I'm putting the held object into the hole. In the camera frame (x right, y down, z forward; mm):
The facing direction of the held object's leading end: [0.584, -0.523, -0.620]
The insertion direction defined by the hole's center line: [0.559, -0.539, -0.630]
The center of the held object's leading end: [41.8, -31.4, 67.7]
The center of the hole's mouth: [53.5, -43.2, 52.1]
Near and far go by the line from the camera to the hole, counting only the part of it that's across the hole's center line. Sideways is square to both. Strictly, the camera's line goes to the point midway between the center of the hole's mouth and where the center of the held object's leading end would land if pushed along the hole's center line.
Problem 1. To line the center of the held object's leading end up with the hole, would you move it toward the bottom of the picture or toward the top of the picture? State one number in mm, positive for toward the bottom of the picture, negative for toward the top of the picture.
-0.4
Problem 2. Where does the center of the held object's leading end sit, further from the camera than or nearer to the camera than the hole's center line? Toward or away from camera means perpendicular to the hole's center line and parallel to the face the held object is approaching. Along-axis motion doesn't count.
further
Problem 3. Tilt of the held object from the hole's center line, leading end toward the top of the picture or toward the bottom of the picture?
down
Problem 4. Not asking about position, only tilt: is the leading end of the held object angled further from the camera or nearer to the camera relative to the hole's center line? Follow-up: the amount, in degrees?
1 deg further
